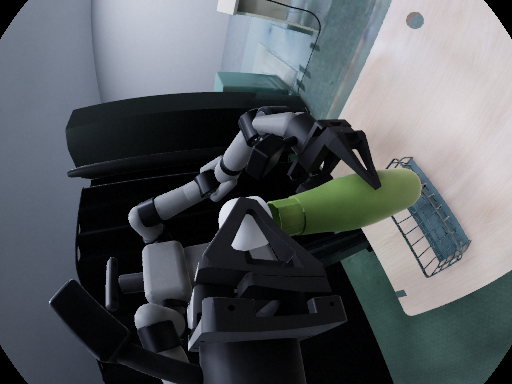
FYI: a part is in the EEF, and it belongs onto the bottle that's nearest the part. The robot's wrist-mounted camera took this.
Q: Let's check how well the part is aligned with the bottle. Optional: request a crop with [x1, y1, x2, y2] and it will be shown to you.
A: [230, 170, 330, 270]
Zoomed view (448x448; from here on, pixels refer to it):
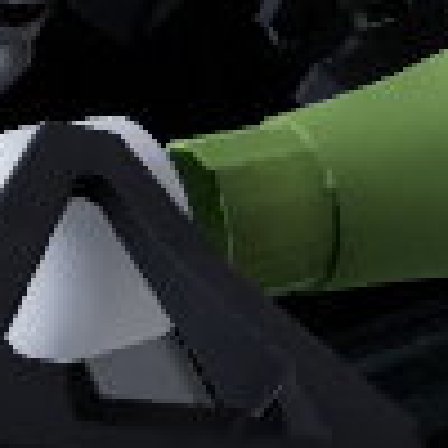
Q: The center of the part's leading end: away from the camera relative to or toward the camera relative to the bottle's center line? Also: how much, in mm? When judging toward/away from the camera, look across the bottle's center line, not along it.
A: Hard to tell from this view: probably between 17.0 mm toward and 7.0 mm toward. A closer look or another angle would help.
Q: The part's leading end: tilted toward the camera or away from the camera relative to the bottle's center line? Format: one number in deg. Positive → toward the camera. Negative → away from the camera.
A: -14
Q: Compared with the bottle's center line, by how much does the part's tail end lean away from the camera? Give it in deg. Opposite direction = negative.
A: -14
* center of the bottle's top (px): [189, 227]
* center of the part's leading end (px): [123, 229]
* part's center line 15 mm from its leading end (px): [57, 243]
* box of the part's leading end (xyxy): [62, 116, 196, 338]
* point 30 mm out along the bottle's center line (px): [56, 255]
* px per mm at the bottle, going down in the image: 4.7
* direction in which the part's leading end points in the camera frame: [0.81, -0.09, 0.58]
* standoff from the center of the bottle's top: 19.6 mm
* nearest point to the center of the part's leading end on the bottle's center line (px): [104, 246]
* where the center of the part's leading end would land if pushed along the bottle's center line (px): [213, 210]
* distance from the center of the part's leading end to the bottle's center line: 13.2 mm
